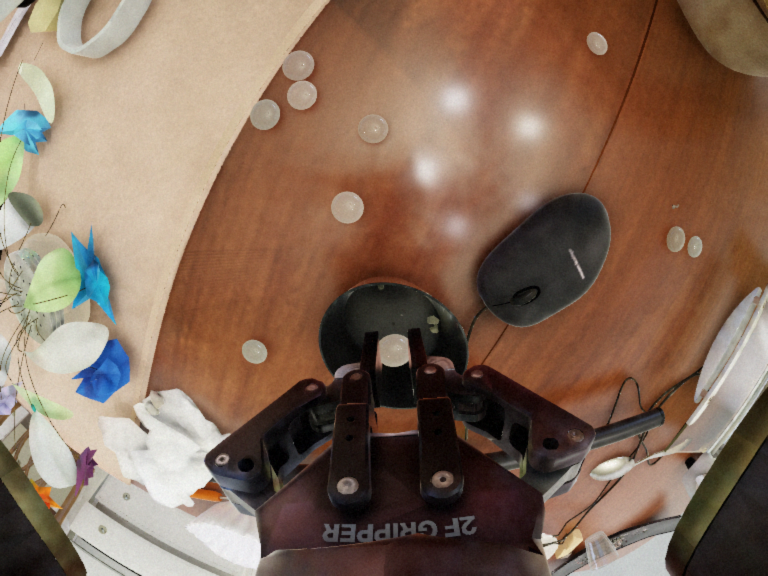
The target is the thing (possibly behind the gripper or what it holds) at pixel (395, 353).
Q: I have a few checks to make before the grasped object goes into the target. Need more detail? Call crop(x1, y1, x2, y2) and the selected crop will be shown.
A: crop(280, 160, 560, 440)
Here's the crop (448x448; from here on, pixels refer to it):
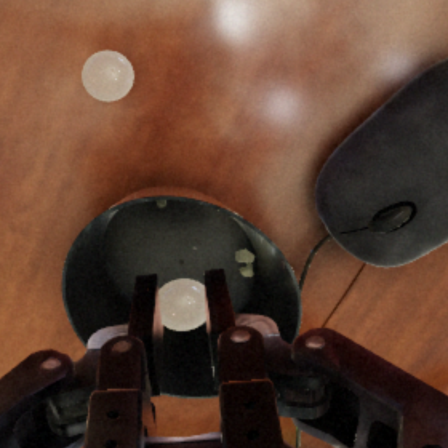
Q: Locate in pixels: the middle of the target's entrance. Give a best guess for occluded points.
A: [184, 309]
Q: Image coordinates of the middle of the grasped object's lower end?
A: [182, 297]
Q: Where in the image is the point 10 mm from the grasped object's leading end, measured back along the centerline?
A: [183, 316]
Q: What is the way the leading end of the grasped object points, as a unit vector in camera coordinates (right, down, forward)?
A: [-0.01, -0.45, 0.89]
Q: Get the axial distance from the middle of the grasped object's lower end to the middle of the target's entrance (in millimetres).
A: 8.2
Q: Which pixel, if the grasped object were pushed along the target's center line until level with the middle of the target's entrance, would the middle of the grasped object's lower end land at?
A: [182, 285]
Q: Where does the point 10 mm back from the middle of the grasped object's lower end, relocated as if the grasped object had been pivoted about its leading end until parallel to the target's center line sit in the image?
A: [183, 313]
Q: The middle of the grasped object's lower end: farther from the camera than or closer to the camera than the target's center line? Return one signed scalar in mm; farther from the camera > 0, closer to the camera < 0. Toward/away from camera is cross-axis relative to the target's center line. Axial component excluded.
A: -10.0
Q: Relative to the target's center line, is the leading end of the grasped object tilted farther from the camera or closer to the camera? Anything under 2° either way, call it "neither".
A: closer
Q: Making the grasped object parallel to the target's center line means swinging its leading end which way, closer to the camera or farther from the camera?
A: farther
